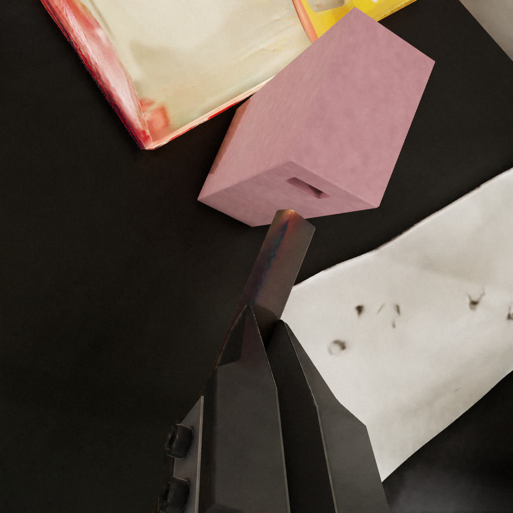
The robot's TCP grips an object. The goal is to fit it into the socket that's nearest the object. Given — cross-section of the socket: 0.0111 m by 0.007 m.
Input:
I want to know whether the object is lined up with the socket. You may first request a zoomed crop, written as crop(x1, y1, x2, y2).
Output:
crop(160, 140, 380, 360)
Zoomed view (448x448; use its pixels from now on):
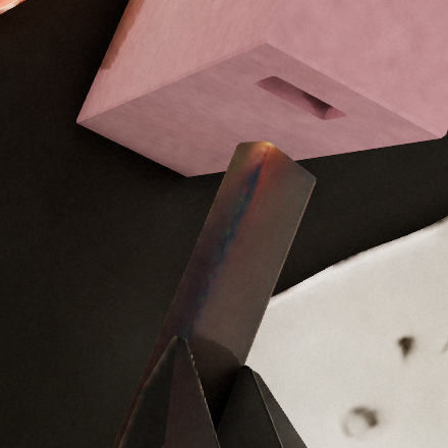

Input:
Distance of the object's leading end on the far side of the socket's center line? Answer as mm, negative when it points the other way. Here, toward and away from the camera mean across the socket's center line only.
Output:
3.2

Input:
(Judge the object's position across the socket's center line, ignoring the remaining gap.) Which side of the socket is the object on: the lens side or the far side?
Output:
the far side

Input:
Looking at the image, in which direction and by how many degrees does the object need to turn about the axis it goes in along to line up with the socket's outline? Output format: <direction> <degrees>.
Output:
counterclockwise 18

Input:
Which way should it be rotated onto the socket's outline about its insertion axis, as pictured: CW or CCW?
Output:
CCW

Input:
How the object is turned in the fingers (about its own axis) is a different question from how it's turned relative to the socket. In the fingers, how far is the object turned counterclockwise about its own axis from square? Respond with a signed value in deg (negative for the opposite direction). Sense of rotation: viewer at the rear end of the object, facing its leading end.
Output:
-18

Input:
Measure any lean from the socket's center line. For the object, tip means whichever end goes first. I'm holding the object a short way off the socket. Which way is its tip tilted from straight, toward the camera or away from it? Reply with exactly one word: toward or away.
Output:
away

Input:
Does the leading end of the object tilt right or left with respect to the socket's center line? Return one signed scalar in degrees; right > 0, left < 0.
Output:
0
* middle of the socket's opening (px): [300, 98]
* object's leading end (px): [278, 158]
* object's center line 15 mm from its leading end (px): [236, 264]
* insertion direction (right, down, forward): [0.38, -0.91, 0.13]
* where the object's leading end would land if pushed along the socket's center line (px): [300, 106]
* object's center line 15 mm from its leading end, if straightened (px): [234, 266]
